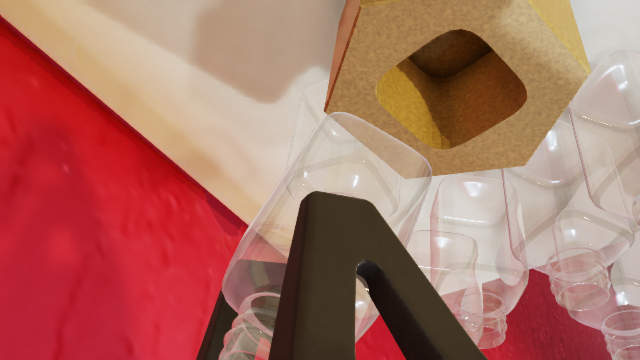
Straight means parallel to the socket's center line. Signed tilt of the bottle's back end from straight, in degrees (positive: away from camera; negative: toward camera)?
-7°
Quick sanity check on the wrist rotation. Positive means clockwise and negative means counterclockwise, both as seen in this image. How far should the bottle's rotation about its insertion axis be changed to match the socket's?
23°
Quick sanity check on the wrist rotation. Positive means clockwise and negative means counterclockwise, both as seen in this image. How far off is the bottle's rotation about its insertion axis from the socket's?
-23°
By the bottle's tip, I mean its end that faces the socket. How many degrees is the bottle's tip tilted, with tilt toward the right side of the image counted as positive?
14°
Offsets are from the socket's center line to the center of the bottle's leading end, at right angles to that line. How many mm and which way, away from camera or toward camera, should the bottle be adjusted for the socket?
7.6 mm toward the camera.
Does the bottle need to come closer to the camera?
Yes.
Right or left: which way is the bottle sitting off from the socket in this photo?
left
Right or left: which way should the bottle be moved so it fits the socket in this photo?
right
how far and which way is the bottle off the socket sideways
20.0 mm left
